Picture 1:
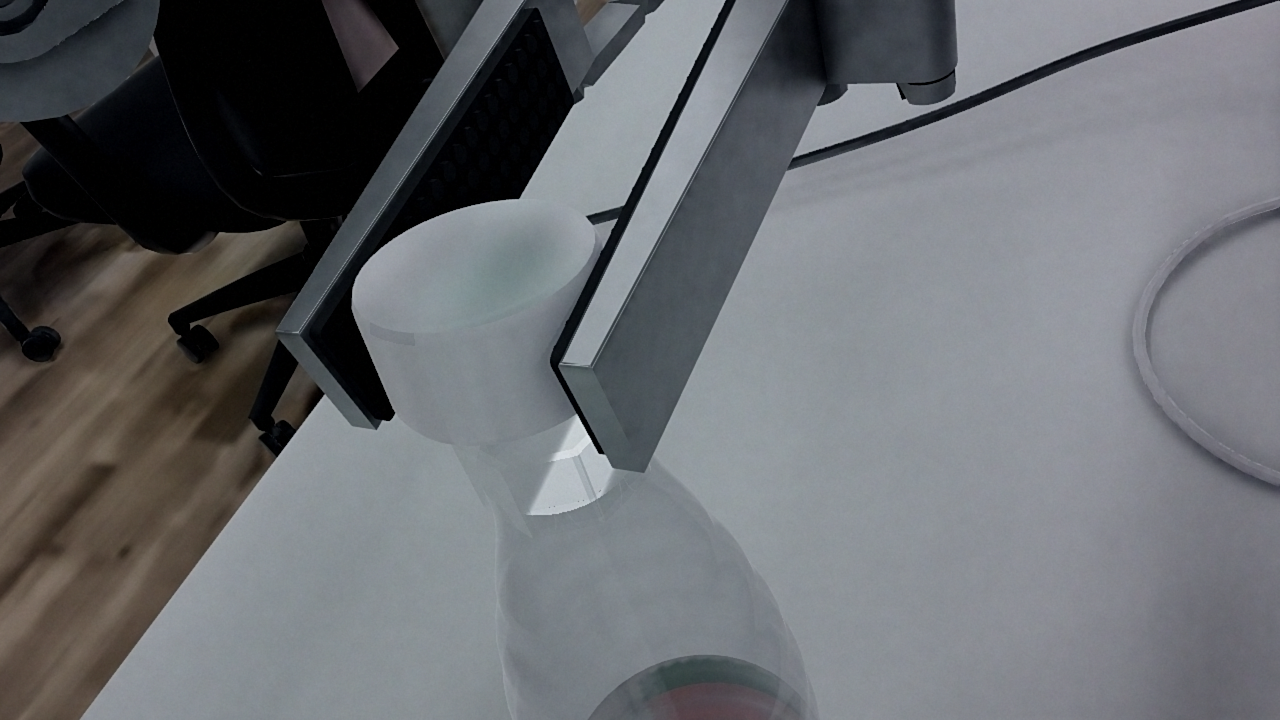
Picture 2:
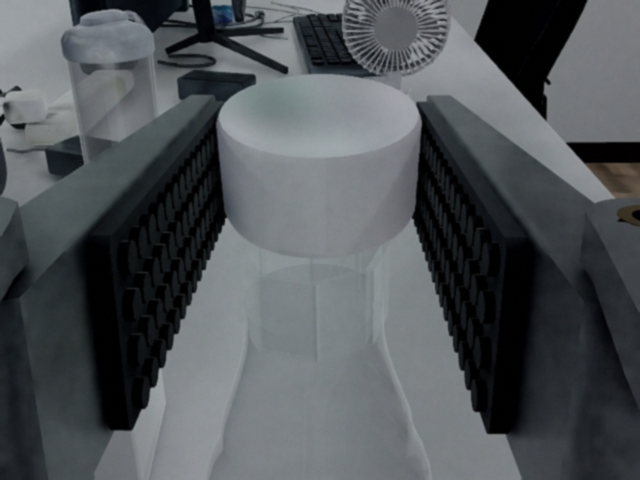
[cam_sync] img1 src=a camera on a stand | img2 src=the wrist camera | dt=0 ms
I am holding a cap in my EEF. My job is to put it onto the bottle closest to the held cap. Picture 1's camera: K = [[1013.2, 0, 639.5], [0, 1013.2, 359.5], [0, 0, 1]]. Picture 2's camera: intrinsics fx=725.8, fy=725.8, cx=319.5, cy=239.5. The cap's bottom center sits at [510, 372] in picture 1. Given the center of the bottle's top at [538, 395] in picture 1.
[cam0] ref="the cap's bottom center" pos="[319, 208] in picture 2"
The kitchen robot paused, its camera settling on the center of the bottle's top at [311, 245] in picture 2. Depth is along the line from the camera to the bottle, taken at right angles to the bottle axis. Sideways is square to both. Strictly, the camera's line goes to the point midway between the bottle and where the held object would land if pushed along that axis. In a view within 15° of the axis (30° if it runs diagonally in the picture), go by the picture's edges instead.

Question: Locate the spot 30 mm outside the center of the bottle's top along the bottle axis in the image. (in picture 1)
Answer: [467, 231]

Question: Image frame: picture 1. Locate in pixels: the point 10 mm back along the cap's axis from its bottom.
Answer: [491, 313]

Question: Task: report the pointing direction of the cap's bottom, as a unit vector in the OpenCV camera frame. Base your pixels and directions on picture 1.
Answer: [0.19, 0.79, 0.58]

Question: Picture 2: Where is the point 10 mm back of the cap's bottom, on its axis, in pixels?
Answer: [319, 158]

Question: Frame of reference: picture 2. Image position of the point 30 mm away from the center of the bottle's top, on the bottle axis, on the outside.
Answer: [308, 77]

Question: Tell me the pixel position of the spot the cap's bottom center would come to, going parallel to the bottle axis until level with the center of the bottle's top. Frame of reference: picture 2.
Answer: [320, 241]

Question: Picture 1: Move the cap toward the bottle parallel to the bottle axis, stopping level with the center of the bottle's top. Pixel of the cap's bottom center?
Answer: [524, 403]

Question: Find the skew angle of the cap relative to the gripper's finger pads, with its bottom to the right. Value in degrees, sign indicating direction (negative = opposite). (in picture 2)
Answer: 0

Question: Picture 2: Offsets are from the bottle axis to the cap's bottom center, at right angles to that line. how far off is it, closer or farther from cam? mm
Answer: farther, 2 mm

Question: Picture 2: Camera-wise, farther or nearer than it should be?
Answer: Farther

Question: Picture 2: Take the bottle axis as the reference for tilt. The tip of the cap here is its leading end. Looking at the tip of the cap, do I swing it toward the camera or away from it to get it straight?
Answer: Toward

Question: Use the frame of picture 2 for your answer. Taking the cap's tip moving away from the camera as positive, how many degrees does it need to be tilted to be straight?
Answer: -7°
